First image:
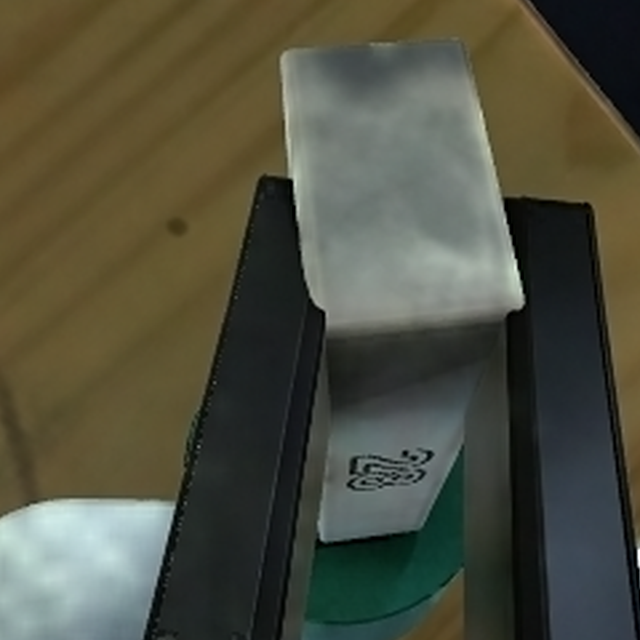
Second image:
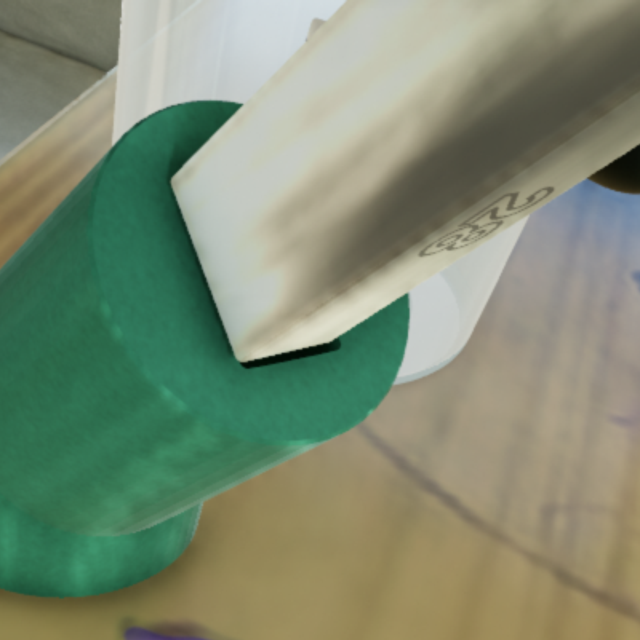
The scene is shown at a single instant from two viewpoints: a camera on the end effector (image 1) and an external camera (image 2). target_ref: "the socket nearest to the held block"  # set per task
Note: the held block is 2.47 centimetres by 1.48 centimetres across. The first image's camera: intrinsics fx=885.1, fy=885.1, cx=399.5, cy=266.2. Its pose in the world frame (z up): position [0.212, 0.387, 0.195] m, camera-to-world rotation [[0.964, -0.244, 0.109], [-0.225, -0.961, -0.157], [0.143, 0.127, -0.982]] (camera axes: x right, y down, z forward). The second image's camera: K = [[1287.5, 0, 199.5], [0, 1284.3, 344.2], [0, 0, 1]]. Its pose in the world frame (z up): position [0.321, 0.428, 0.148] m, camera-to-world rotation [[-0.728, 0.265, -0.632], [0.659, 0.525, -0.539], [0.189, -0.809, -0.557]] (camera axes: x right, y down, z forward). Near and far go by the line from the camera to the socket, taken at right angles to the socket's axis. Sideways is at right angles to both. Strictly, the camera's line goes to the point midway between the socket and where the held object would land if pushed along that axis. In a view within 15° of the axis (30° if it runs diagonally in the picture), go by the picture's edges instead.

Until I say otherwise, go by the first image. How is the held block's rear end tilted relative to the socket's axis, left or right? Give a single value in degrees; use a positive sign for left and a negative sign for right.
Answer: 0
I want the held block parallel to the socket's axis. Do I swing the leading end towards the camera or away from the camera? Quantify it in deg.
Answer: 1° towards
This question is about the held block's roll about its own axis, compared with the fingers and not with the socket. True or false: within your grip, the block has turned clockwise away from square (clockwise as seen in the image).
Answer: False
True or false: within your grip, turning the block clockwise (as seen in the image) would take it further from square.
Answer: False
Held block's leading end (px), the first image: (361, 452)
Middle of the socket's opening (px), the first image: (343, 456)
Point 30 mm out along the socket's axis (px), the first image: (345, 385)
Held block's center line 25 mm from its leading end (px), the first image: (368, 397)
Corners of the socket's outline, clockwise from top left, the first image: (284, 380), (385, 371), (406, 538), (296, 551)
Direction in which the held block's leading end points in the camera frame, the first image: [-0.07, 0.46, 0.89]
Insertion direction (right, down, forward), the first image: [-0.06, 0.47, 0.88]
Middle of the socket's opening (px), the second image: (260, 264)
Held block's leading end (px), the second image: (249, 261)
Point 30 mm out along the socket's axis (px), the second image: (406, 155)
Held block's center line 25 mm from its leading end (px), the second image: (365, 168)
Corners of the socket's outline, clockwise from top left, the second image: (177, 177), (277, 166), (343, 349), (242, 370)
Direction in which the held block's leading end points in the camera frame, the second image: [-0.46, 0.35, 0.81]
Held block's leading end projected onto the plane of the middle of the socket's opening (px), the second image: (243, 266)
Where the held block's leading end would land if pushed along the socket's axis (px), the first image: (361, 455)
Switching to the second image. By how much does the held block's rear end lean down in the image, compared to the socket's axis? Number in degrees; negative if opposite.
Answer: -1
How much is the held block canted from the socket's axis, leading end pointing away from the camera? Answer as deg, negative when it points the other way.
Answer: 0
